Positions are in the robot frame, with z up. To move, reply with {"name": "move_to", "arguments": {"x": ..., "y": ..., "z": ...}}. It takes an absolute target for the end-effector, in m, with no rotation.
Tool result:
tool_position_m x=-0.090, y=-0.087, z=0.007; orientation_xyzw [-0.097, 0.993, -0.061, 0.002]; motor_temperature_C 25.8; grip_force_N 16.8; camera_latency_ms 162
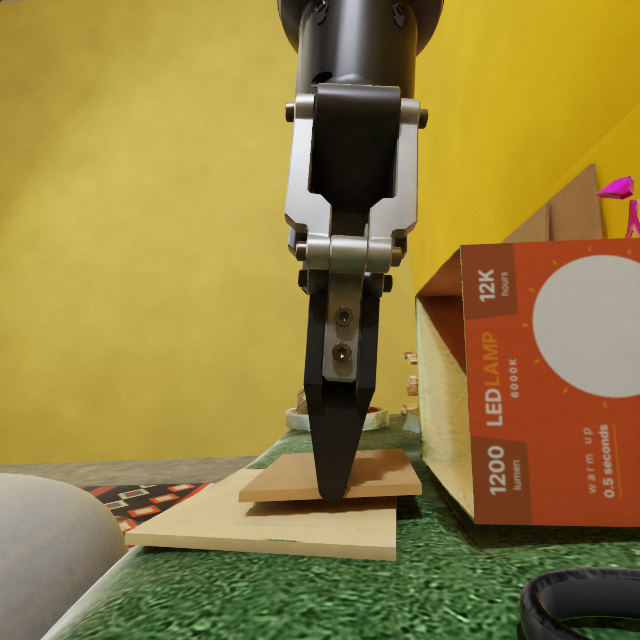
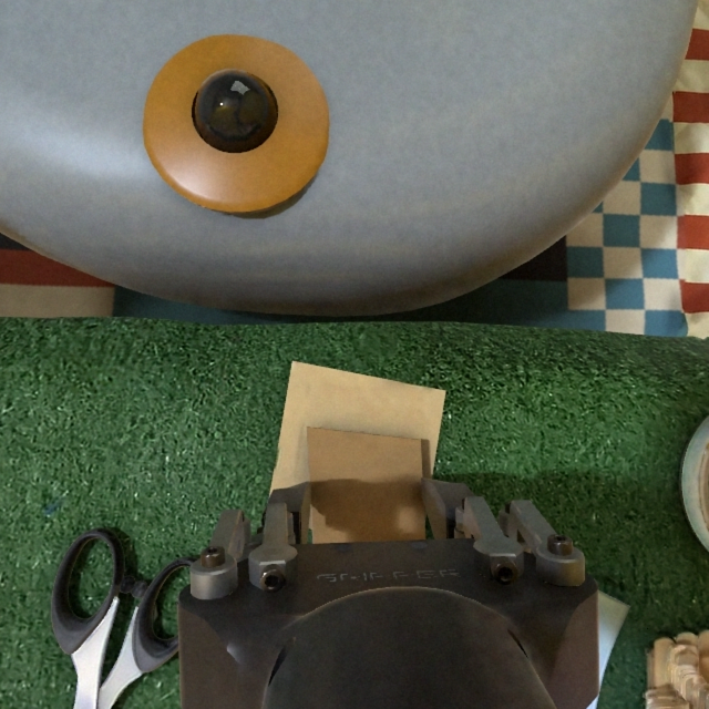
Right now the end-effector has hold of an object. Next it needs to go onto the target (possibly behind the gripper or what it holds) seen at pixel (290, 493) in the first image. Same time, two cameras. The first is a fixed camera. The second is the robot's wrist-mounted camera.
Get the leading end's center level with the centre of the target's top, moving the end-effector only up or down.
{"name": "move_to", "arguments": {"x": -0.090, "y": -0.087, "z": 0.003}}

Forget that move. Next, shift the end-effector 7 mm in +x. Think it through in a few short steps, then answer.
Now at x=-0.090, y=-0.087, z=0.007
Move by x=0.007, y=0.000, z=0.000
x: -0.090 + 0.007 = -0.083
y: -0.087 + 0.000 = -0.087
z: 0.007 + 0.000 = 0.007
Answer: {"name": "move_to", "arguments": {"x": -0.083, "y": -0.087, "z": 0.007}}
